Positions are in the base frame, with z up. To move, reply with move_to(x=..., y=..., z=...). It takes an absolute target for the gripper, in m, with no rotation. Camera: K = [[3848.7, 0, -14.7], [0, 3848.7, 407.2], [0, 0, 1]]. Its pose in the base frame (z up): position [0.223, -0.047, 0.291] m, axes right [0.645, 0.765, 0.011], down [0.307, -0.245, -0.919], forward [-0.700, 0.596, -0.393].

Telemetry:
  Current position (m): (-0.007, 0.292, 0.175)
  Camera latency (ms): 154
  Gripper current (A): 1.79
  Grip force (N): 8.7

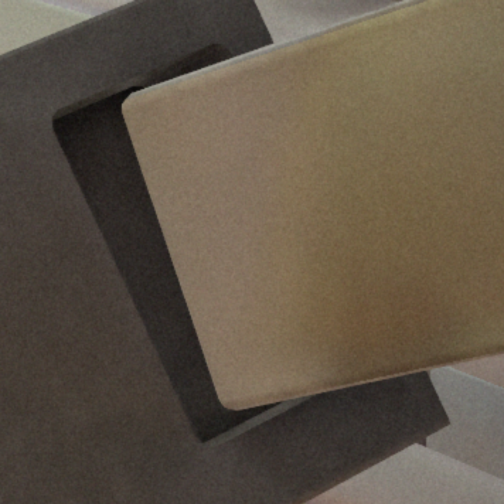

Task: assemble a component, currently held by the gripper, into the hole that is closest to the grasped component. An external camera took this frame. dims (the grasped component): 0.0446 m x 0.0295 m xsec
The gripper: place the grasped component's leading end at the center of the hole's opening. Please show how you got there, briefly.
Now at (-0.007, 0.292, 0.175)
Move by (-0.005, -0.001, -0.003)
x: -0.007 - 0.005 = -0.012
y: 0.292 - 0.001 = 0.291
z: 0.175 - 0.003 = 0.172
=> move_to(x=-0.012, y=0.291, z=0.172)
